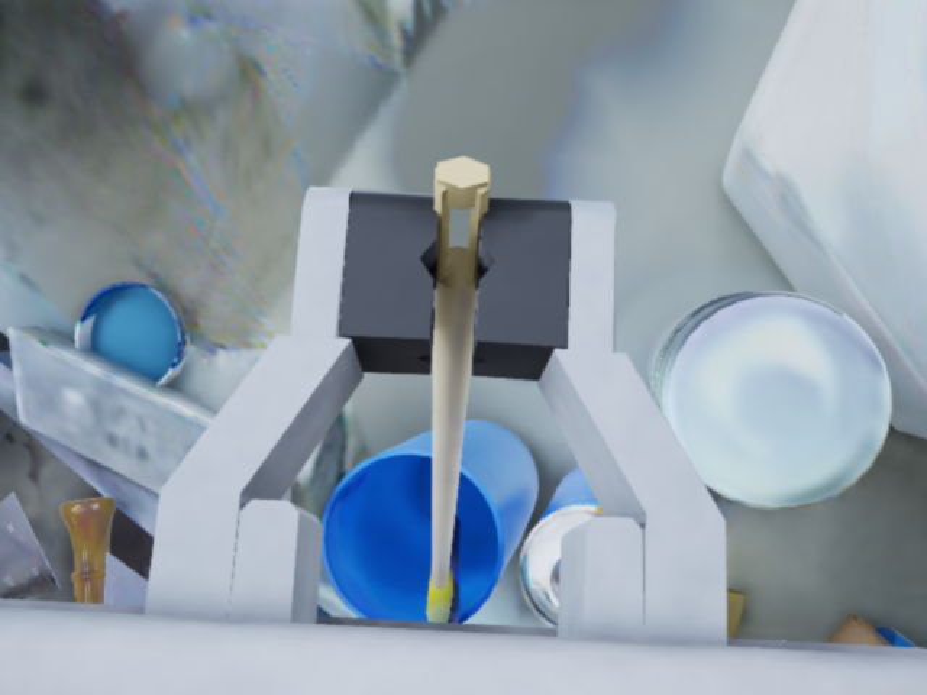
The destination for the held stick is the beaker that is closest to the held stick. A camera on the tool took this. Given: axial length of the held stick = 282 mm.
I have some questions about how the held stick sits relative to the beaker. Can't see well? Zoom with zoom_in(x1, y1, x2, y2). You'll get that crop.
zoom_in(260, 285, 670, 695)
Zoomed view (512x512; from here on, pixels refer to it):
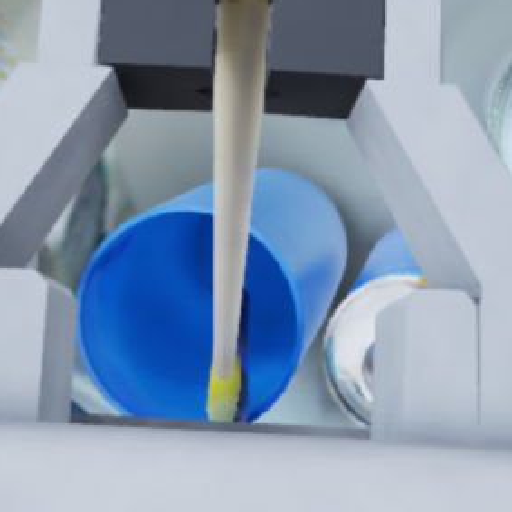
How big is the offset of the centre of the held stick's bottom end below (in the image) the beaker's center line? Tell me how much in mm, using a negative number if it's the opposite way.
8.8
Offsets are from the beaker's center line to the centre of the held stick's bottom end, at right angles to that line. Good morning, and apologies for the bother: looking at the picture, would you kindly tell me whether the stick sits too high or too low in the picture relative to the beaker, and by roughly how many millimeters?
Too low, by 8.8 mm
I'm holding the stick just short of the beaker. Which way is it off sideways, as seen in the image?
Right.
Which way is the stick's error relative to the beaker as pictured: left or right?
Right
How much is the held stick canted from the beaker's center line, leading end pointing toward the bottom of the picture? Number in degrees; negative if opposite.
23
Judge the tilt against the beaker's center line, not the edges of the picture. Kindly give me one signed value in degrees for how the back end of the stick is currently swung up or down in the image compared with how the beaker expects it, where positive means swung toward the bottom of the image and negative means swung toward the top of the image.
-23°
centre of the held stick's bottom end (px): (223,370)
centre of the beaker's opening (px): (187,322)
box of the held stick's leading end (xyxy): [213, 360, 233, 380]
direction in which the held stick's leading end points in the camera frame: [-0.03, 0.37, 0.93]
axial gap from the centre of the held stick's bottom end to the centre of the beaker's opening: 23.1 mm
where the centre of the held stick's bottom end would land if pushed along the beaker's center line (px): (237,352)
